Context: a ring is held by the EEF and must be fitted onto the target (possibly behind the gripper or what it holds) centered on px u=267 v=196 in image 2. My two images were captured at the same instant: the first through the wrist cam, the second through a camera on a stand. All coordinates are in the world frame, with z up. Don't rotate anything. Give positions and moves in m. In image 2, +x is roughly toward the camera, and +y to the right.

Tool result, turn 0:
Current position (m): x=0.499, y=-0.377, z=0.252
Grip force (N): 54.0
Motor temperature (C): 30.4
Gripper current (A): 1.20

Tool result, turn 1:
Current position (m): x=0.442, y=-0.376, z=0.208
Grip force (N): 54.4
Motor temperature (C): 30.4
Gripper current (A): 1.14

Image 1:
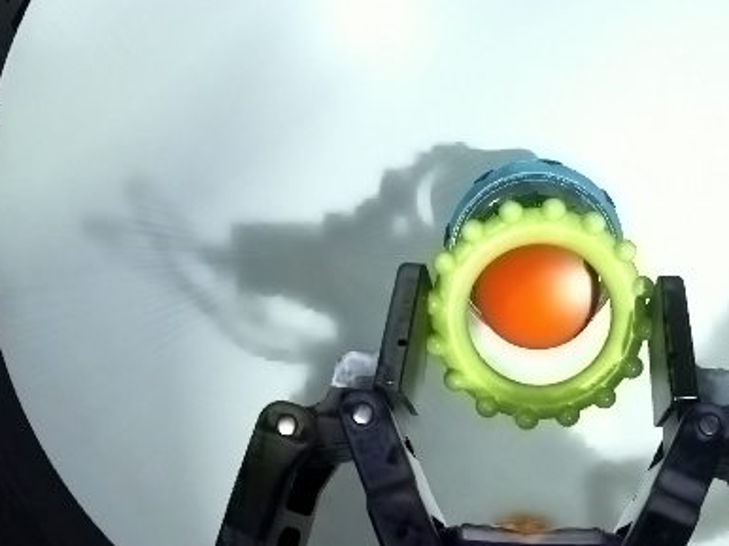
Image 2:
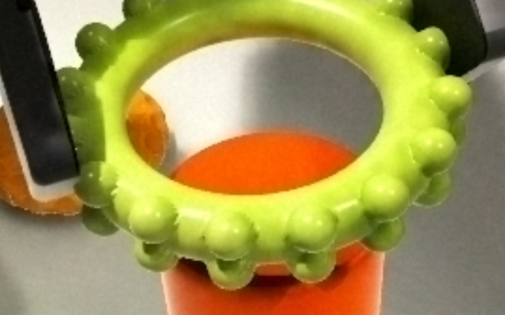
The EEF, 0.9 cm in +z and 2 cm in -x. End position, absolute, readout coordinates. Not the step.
x=0.422, y=-0.376, z=0.217
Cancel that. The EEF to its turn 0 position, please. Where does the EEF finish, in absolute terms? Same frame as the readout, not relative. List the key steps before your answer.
Now at x=0.442, y=-0.376, z=0.208
Move by x=0.057, y=-0.001, z=0.044
x: 0.442 + 0.057 = 0.499
y: -0.376 - 0.001 = -0.377
z: 0.208 + 0.044 = 0.252
Answer: x=0.499, y=-0.377, z=0.252
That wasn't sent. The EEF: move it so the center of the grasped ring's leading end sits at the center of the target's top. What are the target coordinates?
x=0.447, y=-0.375, z=0.200
